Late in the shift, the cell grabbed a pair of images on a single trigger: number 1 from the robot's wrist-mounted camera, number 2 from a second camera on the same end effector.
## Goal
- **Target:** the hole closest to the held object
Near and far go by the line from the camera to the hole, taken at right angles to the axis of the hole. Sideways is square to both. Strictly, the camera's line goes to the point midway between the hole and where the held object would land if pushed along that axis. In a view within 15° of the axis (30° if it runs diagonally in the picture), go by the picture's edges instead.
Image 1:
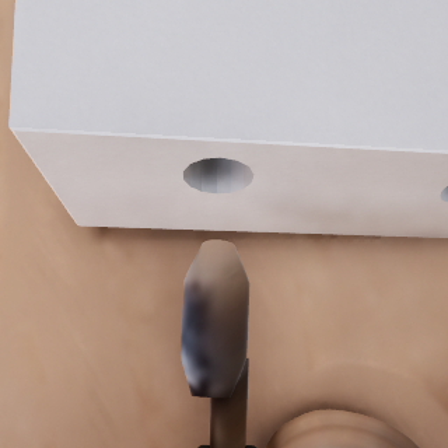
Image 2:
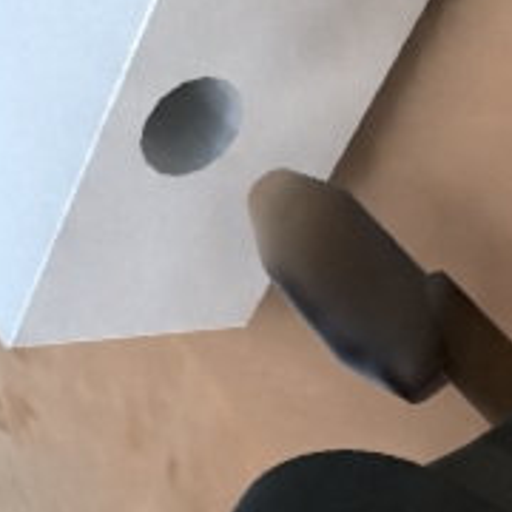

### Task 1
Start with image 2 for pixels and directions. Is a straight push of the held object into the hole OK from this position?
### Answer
No. Tilt the held object's rear end 2° nearer to the camera, pivoting on its leading end. Shift the held object 2.0 mm to the left and 3.1 mm nearer to the camera. Then guide it straight in.
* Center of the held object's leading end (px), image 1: (218, 244)
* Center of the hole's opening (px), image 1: (218, 177)
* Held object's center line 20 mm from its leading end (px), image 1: (215, 317)
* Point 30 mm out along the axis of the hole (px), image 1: (218, 287)
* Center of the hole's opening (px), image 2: (193, 127)
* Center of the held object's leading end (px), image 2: (270, 190)
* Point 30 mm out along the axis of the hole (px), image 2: (299, 241)
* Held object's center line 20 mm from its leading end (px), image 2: (347, 274)
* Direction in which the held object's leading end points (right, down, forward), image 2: [-0.63, -0.66, 0.42]
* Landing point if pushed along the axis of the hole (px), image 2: (211, 129)
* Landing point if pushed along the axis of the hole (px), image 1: (218, 183)
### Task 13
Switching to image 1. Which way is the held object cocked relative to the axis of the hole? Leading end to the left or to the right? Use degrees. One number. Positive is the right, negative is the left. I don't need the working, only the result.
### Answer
2
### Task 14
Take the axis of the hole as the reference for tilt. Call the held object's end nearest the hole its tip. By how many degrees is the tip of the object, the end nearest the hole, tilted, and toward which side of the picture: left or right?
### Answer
2° to the right
